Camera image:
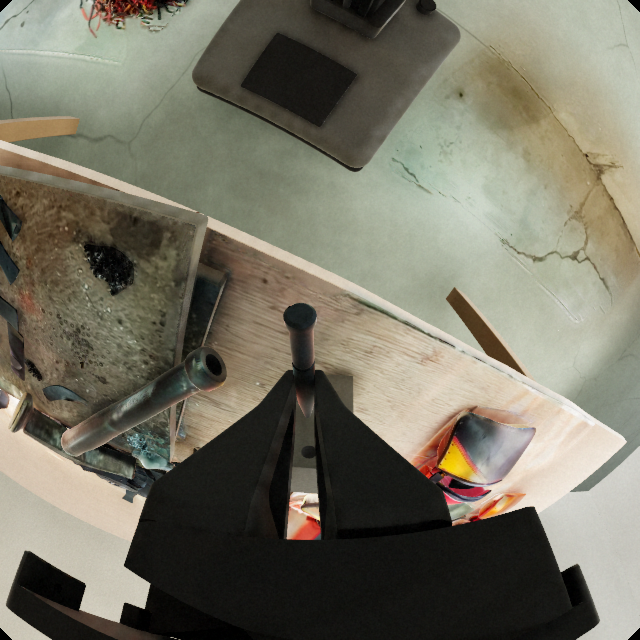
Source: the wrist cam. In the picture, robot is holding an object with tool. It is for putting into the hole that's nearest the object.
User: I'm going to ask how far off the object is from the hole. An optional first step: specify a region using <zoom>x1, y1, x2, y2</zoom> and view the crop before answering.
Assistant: <zoom>220, 370, 370, 520</zoom>
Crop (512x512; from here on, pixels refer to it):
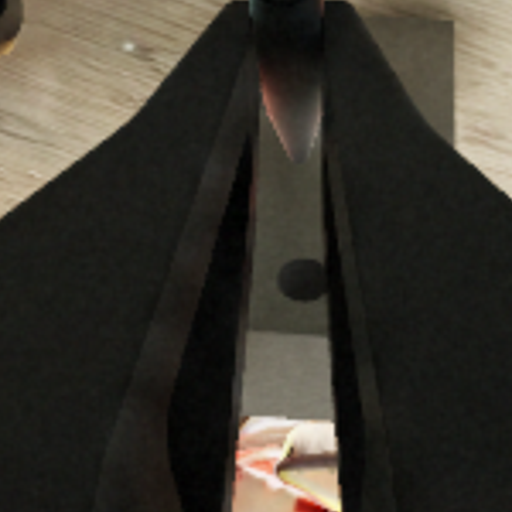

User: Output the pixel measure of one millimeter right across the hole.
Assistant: 6.1

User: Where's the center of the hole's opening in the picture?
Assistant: [303, 279]

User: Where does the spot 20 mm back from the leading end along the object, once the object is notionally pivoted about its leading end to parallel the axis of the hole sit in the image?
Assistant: [295, 54]

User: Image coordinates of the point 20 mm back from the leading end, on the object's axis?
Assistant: [294, 99]

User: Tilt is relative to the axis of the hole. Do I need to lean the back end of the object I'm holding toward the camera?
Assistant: No.

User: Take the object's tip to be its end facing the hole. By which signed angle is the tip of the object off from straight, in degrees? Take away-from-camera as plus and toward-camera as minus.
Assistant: +21°

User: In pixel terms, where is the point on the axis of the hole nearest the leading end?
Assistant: [299, 153]

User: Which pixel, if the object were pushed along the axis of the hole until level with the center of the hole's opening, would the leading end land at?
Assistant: [303, 280]

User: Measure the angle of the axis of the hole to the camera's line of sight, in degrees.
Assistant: 34

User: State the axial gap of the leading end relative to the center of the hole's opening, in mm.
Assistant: 32.9

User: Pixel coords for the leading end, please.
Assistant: [298, 153]

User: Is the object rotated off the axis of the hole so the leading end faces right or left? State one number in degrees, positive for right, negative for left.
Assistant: 1

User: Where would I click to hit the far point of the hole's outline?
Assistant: [303, 258]

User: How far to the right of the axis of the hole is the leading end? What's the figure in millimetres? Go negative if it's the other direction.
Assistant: 0.0

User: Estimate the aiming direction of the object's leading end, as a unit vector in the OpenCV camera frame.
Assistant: [-0.01, 0.61, 0.79]
